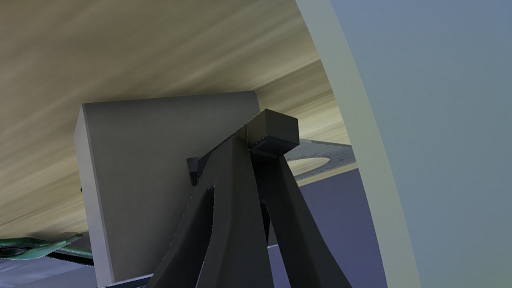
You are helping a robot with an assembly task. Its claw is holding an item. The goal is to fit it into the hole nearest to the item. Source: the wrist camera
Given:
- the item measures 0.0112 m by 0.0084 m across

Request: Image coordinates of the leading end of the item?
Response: [211, 175]

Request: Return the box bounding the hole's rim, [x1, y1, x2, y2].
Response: [186, 153, 226, 186]

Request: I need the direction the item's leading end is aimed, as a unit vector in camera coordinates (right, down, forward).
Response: [-0.56, 0.39, 0.73]

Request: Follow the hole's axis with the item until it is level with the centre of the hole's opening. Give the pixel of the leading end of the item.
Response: [207, 178]

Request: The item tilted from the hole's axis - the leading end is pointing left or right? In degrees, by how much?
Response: Left, 11°

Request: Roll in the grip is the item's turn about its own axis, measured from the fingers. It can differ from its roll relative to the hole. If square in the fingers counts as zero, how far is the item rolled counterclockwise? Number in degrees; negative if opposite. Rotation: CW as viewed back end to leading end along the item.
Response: 6

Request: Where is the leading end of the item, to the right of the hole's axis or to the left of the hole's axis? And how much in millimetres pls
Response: Right, 0.5 mm

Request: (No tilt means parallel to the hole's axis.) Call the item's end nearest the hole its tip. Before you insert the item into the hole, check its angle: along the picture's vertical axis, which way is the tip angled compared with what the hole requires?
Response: Down

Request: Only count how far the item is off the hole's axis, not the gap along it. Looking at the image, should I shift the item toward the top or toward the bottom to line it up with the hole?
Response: Shift it toward the top of the image.

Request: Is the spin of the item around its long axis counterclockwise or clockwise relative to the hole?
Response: Clockwise
